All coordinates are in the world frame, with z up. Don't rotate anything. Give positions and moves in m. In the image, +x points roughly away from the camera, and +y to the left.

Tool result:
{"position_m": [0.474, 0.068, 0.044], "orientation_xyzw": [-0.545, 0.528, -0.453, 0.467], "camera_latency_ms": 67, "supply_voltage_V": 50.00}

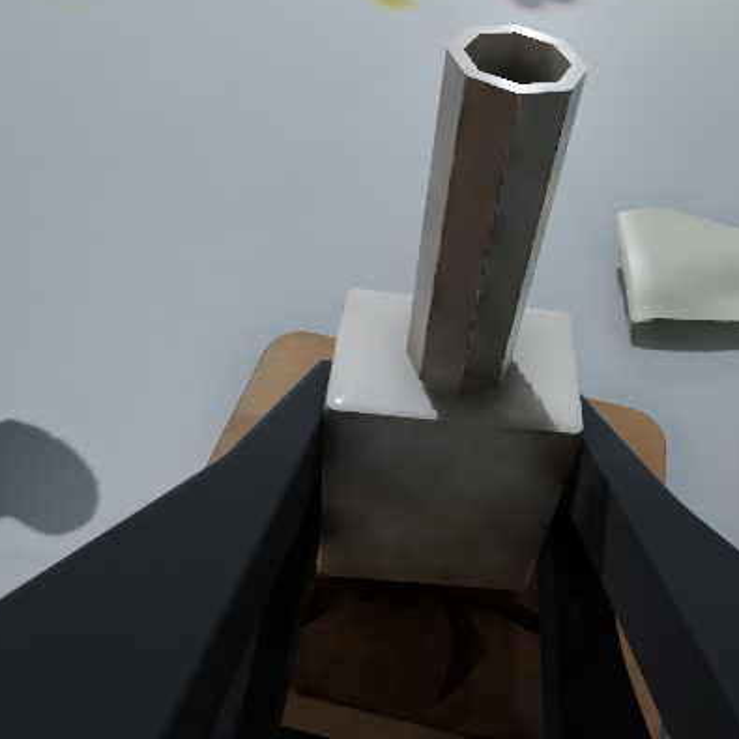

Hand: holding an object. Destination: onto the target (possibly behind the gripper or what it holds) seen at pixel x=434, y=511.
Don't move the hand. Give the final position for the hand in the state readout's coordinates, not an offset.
[0.474, 0.068, 0.044]

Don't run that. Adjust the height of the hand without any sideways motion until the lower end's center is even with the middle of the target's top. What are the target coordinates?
[0.474, 0.068, 0.041]
